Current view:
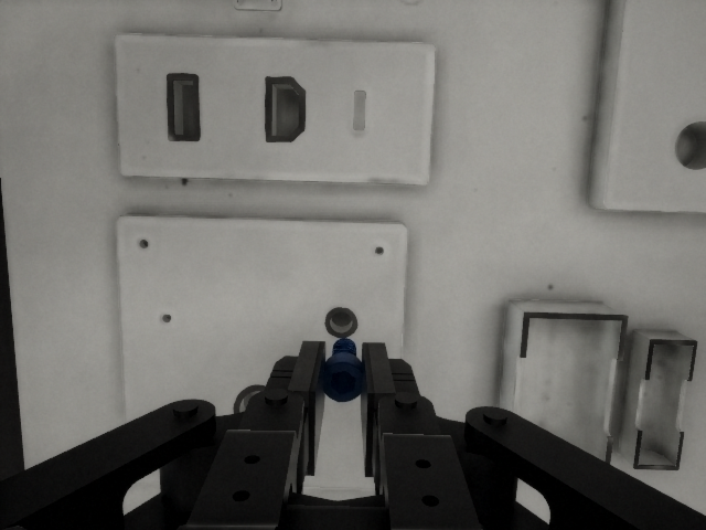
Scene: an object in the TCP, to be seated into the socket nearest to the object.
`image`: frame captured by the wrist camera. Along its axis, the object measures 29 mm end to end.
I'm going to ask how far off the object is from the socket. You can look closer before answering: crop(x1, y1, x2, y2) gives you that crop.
crop(280, 290, 400, 410)
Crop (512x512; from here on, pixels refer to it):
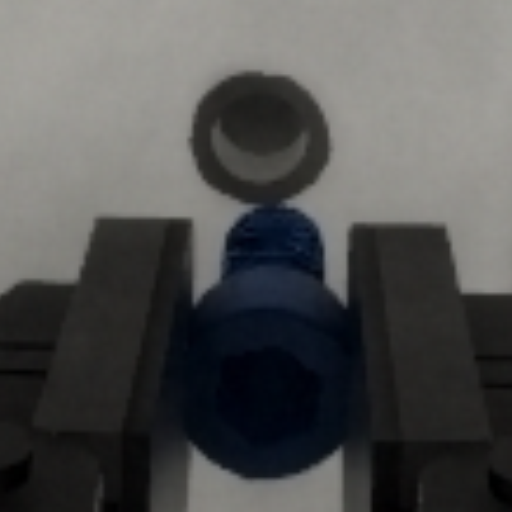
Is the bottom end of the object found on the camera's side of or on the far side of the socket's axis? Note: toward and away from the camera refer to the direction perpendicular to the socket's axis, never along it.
far side
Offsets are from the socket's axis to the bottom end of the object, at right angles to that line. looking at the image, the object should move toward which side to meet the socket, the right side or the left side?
the left side
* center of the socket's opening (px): (259, 139)
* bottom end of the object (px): (273, 249)
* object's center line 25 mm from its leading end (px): (267, 375)
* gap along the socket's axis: 24.8 mm
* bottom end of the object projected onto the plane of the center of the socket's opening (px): (278, 161)
